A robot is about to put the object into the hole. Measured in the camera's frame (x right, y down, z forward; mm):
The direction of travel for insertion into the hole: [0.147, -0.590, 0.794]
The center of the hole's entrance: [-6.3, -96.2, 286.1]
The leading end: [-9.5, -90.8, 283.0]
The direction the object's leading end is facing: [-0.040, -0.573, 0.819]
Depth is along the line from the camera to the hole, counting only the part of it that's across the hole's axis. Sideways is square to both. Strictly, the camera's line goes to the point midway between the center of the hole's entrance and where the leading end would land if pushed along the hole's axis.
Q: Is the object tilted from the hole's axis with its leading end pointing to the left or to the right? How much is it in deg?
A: Left, 8.7°

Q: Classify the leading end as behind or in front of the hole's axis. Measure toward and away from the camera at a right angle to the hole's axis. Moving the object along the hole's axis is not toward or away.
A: Behind

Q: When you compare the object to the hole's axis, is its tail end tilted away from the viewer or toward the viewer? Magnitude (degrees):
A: Toward, 6.5°

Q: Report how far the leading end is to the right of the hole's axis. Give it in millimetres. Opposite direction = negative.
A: -1.0
